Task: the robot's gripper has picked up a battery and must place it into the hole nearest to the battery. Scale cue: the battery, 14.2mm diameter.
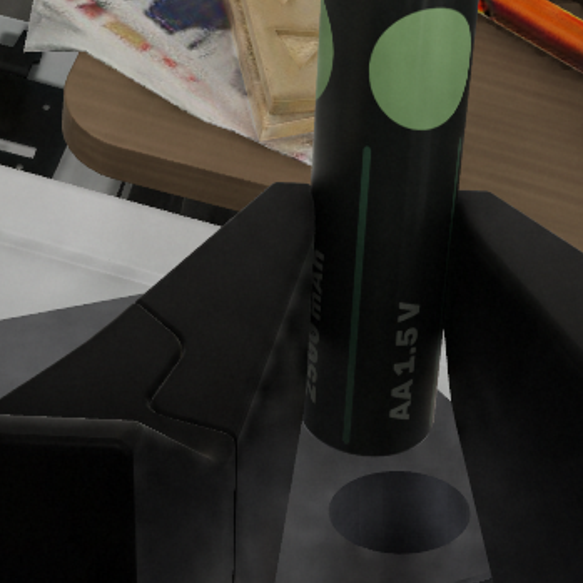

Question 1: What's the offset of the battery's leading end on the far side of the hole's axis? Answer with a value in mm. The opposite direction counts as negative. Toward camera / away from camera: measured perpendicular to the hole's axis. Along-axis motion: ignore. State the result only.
2
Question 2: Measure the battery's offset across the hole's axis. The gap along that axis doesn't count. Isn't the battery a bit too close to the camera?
No
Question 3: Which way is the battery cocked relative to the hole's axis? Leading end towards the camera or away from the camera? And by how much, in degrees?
6 degrees away
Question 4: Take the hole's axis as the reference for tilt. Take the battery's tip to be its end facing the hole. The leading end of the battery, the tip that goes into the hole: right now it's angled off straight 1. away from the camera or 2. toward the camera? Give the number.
1
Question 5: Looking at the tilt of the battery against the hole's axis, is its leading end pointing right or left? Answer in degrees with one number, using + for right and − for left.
-6
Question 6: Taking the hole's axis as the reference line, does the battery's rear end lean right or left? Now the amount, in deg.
6 degrees right
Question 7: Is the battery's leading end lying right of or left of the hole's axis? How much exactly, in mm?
3 mm left
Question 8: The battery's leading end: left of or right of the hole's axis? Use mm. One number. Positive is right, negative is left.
-3
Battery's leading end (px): (365, 418)
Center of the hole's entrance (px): (398, 509)
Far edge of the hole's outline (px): (396, 470)
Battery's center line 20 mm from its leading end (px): (378, 250)
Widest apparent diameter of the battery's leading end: 135 px
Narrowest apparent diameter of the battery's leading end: 80 px
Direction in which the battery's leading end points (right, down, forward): [-0.03, 0.93, 0.37]
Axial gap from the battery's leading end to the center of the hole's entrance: 10 mm
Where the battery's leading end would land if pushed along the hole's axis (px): (368, 500)
